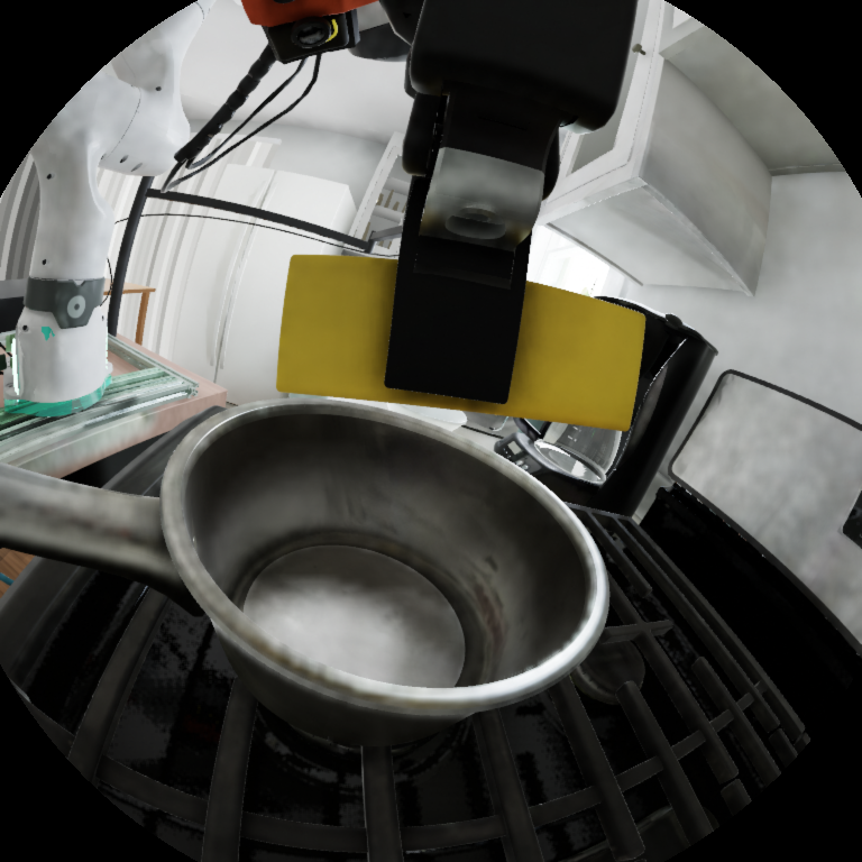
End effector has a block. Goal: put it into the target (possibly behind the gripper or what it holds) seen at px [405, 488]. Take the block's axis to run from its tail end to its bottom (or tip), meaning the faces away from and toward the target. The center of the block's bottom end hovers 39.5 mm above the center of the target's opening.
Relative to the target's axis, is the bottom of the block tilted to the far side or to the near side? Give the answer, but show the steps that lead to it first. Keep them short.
If it were straight, the block would be seen about 78° from end-on
It's seen about 83° from end-on
Its tail end leans 83 - 78 = 5° to the far side, so its bottom points to the near side
=> near side

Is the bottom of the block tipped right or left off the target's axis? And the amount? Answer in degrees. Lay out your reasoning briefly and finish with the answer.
Bottom at (459, 403)
10 mm back along its center line: (465, 360)
If it were straight, that would be at (475, 362)
The difference has a component of 10.8 px left
At about 4.42 px/mm, that's 10.8 / 4.42 = 2.4 mm
Its tail end leans asin(2.4 / 10) = 14° that way, so its bottom points right
=> right, 14°

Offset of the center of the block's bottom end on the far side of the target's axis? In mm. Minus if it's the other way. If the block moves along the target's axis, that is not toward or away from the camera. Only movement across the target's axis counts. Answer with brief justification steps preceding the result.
Bottom at (459, 403), target at (405, 488)
Gap along the axis ≈ 39.5 mm
Pushed straight in, it lands at (404, 534)
Its miss has a component of 42.8 px to the near side
Scale that way ≈ 1.71 px/mm
Offset = 42.8 / 1.71 = 25.0 mm
=> -25.0

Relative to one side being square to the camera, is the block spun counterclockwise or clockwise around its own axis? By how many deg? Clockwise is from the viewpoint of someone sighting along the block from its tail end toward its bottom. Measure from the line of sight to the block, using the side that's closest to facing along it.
counterclockwise, 10°

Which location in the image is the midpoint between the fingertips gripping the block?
(432, 380)

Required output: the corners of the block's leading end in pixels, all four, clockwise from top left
(273, 393), (310, 381), (577, 412), (630, 433)

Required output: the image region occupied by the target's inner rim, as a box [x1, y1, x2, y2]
[180, 403, 590, 688]

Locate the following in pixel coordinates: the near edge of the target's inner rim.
(324, 667)

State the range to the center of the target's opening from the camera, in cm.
11.6 cm

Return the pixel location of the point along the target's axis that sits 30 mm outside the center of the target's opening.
(436, 408)

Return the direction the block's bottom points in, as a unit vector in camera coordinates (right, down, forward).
[-0.12, 0.97, 0.21]

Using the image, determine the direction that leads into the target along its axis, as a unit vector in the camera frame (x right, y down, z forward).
[-0.35, 0.89, 0.31]

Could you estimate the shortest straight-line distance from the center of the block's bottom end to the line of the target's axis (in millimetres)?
25.6 mm
